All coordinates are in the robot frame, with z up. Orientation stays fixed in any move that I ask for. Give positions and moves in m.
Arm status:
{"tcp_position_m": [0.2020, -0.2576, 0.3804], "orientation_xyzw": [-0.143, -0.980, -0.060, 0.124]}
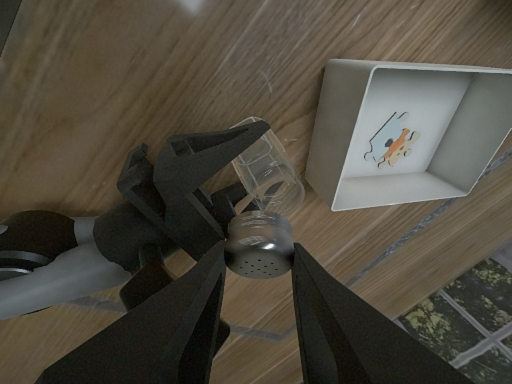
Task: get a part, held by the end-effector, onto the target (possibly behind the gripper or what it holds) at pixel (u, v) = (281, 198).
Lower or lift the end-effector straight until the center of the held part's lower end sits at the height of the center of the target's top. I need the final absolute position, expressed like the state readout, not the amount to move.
[0.2020, -0.2576, 0.3582]

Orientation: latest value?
[-0.143, -0.980, -0.060, 0.124]

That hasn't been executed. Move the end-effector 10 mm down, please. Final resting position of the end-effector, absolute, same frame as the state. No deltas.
[0.2020, -0.2576, 0.3704]
